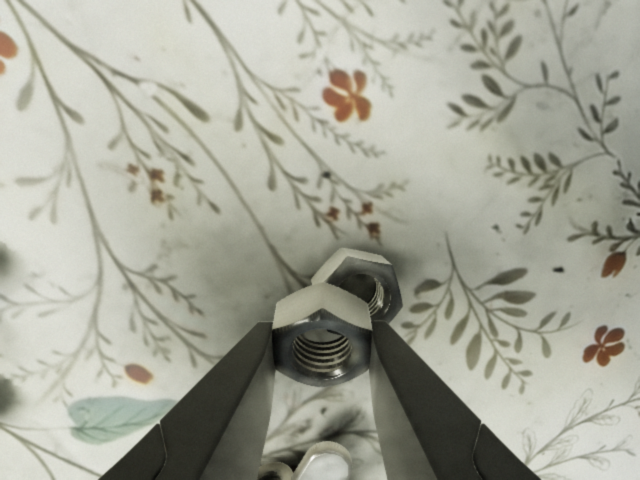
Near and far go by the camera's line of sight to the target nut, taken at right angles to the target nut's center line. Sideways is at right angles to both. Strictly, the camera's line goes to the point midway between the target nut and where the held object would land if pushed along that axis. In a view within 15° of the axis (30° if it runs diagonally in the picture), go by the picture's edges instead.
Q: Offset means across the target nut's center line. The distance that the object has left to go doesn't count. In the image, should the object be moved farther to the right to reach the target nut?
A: Yes

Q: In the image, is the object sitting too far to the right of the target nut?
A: No

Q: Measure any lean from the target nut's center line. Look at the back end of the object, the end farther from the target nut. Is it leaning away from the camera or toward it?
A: Away

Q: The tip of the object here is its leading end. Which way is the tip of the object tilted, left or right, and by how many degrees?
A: Right, 13.7 degrees

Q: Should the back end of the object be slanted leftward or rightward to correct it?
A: It should be slanted rightward.

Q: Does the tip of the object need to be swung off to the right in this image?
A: No.
